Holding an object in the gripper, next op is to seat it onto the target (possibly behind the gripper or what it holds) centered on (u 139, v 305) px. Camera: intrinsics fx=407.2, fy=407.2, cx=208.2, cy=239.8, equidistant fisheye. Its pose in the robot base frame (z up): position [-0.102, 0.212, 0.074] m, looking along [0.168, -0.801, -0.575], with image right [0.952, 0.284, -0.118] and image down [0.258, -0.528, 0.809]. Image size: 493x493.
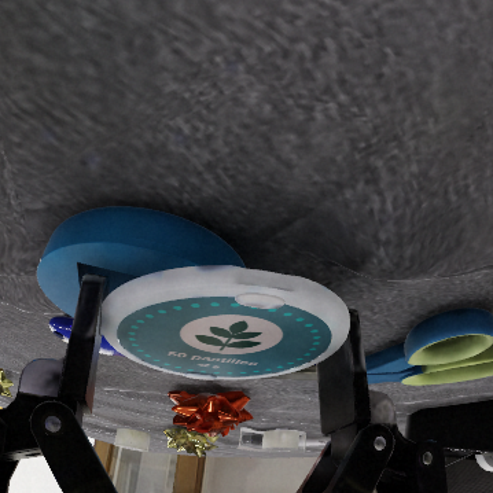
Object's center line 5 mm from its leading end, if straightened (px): (222, 345)
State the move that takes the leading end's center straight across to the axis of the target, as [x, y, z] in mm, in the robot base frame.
[-26.6, -20.2, 0.0]
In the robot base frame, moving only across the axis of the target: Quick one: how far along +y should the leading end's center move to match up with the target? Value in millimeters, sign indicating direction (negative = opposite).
-20.2
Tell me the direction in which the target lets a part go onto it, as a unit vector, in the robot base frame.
[0.00, 0.00, -1.00]
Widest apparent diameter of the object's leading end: 249 px
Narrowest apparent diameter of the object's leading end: 104 px
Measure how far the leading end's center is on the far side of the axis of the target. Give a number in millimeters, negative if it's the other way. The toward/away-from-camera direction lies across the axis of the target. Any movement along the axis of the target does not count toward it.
-15.8
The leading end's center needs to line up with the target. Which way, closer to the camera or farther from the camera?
Farther
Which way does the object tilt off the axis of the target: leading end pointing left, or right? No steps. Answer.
Left
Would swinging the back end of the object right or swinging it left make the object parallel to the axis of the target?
Left
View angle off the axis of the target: 66°
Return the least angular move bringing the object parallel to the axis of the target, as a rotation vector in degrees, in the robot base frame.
[2, -4, 0]
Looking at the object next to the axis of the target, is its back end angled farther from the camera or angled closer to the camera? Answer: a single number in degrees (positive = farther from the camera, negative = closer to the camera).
-1
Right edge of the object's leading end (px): (338, 338)
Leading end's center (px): (224, 330)
